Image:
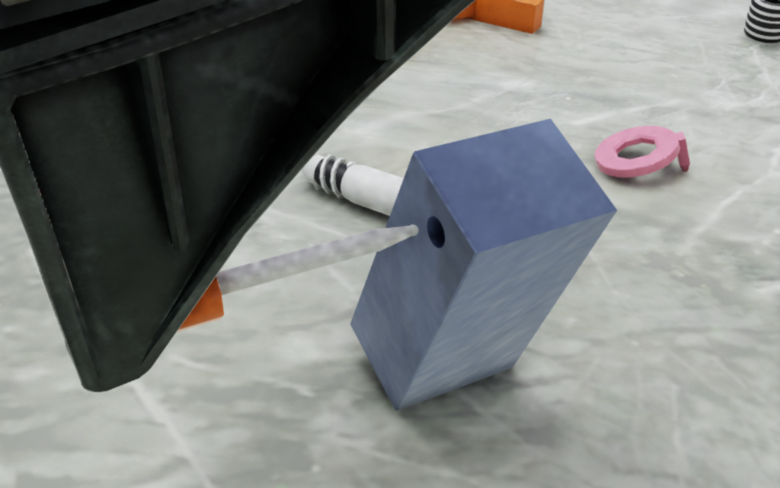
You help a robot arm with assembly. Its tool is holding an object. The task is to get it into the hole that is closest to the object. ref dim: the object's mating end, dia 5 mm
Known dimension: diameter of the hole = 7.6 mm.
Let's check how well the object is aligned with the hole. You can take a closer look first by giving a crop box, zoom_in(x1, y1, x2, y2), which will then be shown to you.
zoom_in(300, 130, 530, 360)
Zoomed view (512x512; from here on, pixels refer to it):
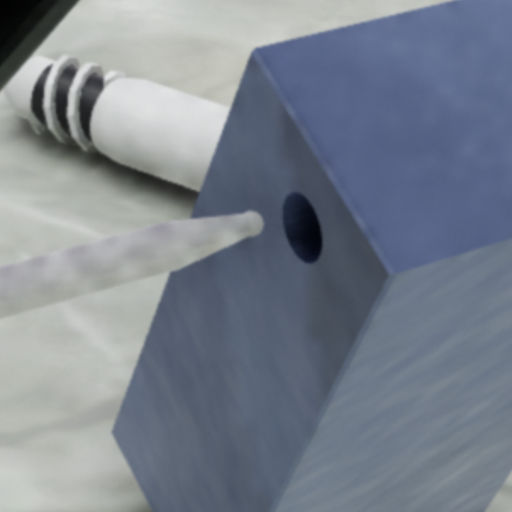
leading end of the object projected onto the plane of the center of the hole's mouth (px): (296,210)
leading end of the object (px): (262,220)
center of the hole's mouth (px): (302,227)
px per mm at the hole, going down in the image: 9.7
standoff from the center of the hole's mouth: 4.1 mm
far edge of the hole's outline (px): (285,232)
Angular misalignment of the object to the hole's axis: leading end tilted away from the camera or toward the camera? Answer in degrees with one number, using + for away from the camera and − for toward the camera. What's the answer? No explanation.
-5
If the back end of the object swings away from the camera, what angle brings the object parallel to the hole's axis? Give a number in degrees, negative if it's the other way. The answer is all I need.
-5
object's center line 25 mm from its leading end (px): (35,283)
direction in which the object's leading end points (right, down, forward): [0.90, -0.25, 0.35]
